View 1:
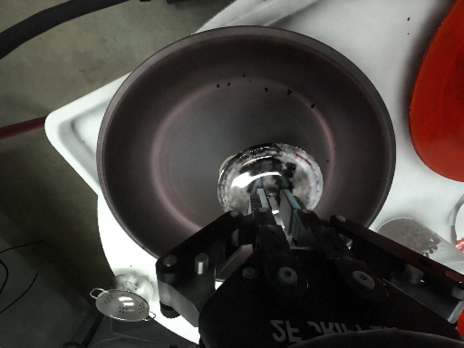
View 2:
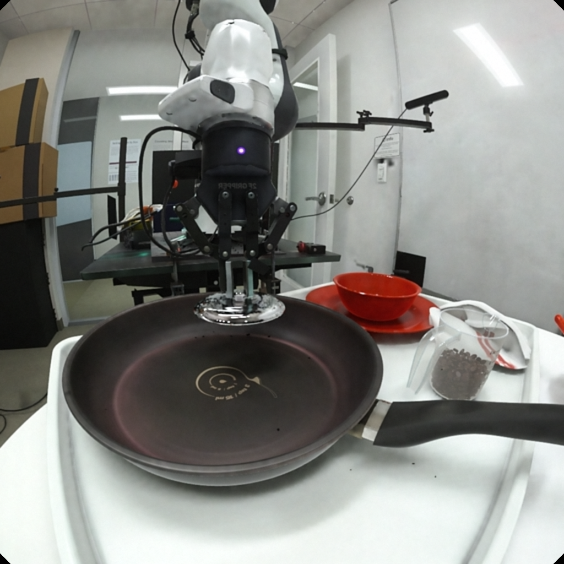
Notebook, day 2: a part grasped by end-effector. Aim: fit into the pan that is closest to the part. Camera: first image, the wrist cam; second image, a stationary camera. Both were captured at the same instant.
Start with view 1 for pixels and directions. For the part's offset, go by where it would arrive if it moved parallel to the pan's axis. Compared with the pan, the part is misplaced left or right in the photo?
Right

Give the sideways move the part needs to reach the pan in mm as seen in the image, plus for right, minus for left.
-28 mm

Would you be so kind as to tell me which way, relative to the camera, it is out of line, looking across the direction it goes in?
Toward the camera
